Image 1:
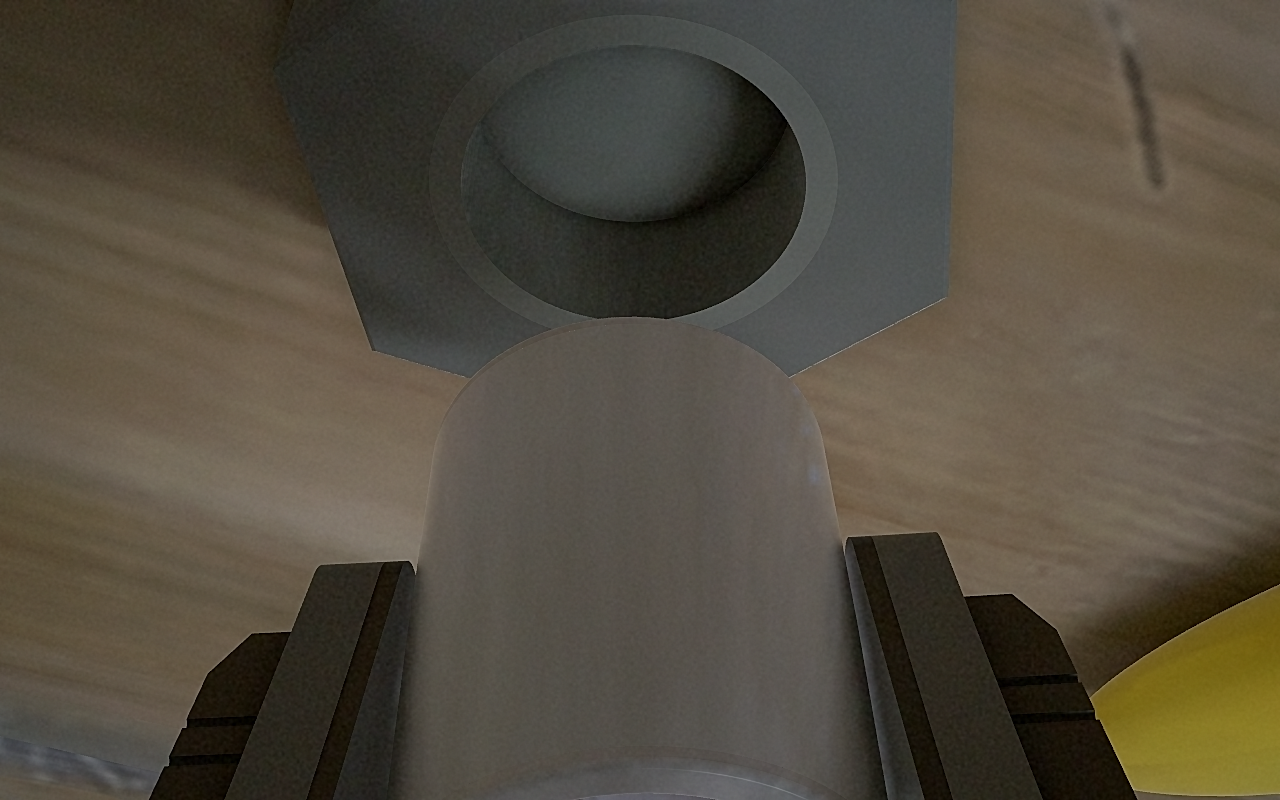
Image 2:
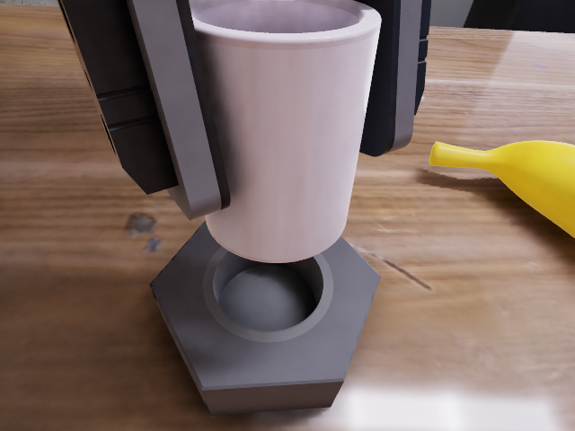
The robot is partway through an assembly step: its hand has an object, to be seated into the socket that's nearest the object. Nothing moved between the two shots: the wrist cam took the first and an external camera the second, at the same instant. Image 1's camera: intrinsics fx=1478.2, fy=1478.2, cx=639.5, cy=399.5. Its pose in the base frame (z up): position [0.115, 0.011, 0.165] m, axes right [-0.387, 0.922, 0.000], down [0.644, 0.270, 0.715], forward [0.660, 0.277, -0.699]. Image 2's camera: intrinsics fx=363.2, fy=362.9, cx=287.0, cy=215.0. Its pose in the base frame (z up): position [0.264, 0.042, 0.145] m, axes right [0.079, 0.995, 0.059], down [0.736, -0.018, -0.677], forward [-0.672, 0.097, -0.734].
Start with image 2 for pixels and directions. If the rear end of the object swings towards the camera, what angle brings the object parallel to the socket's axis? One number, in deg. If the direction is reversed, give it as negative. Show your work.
Leading end at [276, 211]
30 mm back along its center line: [277, 91]
If it were straight, that would be at [282, 99]
The difference has a component of 9.2 px away from the camera
At about 2.74 px/mm, that's 9.2 / 2.74 = 3.4 mm
Its rear end leans asin(3.4 / 30) = 7° that way, so its leading end points towards the camera
So: 7
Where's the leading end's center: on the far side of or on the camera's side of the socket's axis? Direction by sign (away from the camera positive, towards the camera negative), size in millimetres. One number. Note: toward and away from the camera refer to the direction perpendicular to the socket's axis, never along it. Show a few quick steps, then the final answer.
Image 2: leading end at [276, 211], socket at [268, 279]
Image 1: leading end at [629, 472], socket at [633, 194]
Let g be the gap along the axis, d the offset away from image 2's camera, and s the offset to the right in image 2
s ≈ 1.2 mm
In image 2 it looks 16.2 mm out along the axis: 0.54 g + 0.84 d - 0.01 s = 16.2
In image 1 it looks 23.8 mm out along the axis: 0.61 g - 0.7 d + 0.36 s = 23.8
Solving: g = 34.8 mm, d = -3.1 mm
So: -3.1
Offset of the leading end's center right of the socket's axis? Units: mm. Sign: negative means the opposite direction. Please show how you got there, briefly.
Leading end at [276, 211], socket at [268, 279]
Gap along the axis ≈ 34.8 mm
Pushed straight in, it lands at [272, 287]
Its miss has a component of 3.9 px right
Scale that way ≈ 3.16 px/mm
Offset = 3.9 / 3.16 = 1.2 mm
So: 1.2
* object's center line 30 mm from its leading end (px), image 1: [635, 754]
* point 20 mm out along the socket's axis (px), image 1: [632, 329]
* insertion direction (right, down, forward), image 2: [-0.06, 0.68, 0.73]
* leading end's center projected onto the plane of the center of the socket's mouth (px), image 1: [630, 219]
